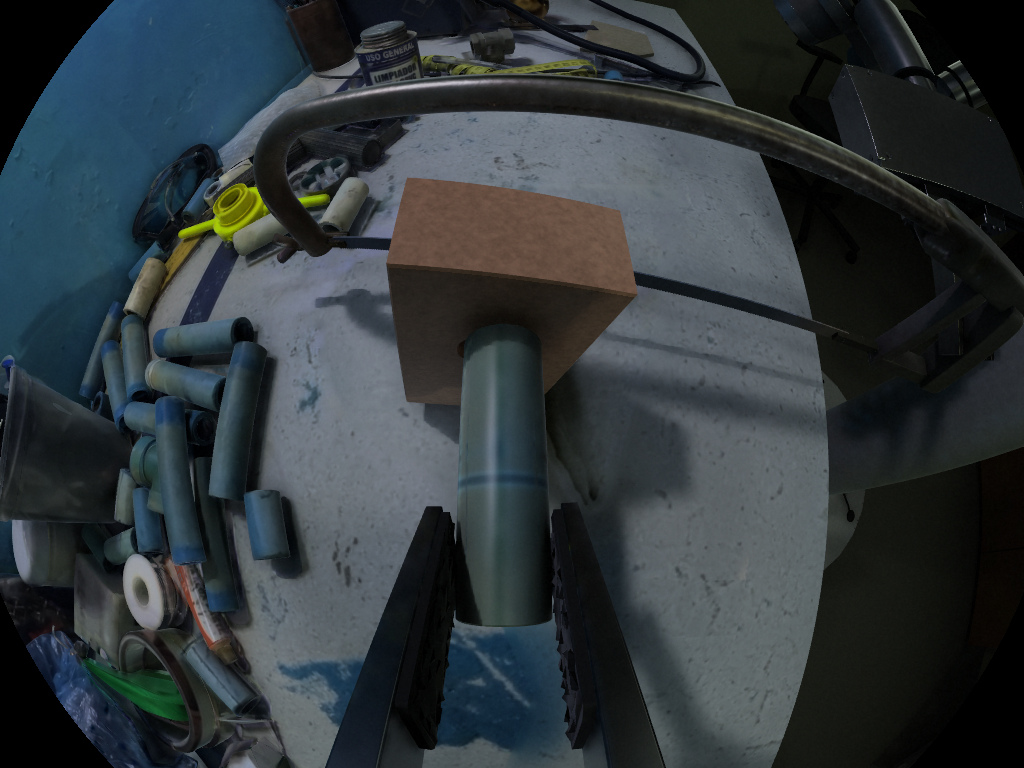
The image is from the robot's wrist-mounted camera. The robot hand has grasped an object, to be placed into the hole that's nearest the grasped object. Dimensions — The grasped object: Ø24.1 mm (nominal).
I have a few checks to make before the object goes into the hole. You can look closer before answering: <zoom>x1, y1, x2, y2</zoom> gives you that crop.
<zoom>300, 230, 700, 630</zoom>
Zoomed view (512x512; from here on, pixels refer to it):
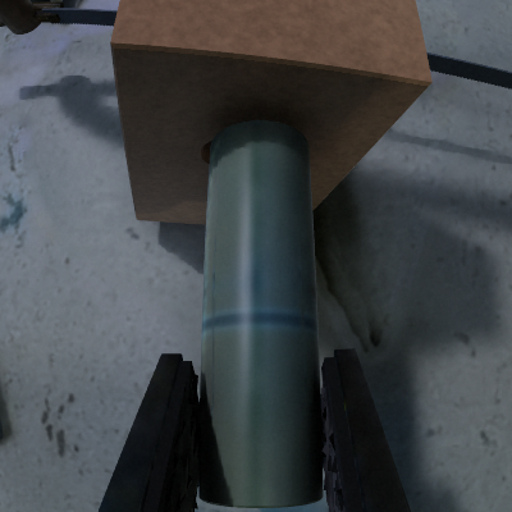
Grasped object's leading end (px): (259, 148)
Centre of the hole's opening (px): (246, 155)
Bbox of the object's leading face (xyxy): [210, 118, 309, 172]
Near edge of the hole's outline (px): (245, 134)
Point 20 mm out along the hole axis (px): (244, 225)
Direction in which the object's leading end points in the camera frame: [-0.01, -0.89, 0.46]
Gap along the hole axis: 4.4 mm
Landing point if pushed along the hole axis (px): (259, 132)
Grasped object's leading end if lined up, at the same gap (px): (245, 169)
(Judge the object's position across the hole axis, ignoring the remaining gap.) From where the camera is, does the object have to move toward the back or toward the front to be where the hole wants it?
back
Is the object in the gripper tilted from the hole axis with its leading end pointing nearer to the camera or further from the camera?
Further
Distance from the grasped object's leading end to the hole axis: 14.5 mm
